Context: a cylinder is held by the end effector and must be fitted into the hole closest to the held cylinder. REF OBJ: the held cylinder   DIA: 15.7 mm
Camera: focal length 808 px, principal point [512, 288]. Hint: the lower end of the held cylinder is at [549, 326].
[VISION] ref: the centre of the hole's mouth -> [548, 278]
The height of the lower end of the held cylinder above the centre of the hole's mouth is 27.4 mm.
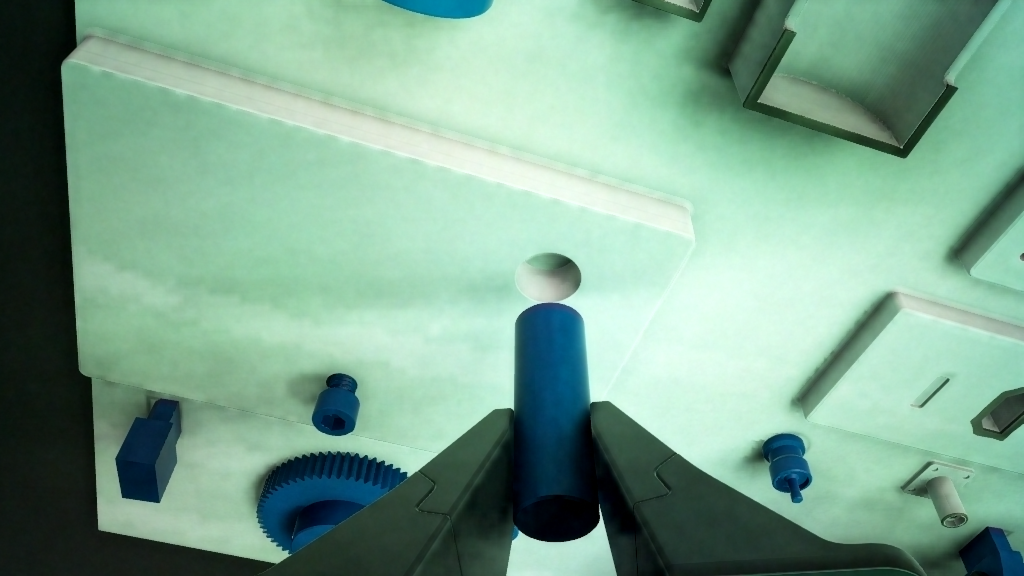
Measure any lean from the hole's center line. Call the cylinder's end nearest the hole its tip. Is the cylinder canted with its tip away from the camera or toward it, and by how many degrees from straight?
Tip toward the camera, 2°
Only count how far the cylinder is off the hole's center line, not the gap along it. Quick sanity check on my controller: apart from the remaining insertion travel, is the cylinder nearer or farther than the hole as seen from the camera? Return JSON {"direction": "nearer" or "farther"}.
{"direction": "nearer"}
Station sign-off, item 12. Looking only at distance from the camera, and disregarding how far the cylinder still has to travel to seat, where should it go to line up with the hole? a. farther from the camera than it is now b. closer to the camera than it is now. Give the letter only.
a
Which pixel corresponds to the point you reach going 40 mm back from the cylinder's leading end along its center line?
[554, 478]
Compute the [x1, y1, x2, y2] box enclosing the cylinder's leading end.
[514, 300, 584, 349]
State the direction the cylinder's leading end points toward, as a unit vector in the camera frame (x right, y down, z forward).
[0.01, -0.68, 0.73]
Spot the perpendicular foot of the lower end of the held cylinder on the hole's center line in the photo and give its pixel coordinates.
[548, 355]
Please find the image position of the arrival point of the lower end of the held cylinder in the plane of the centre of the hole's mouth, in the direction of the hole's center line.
[549, 250]
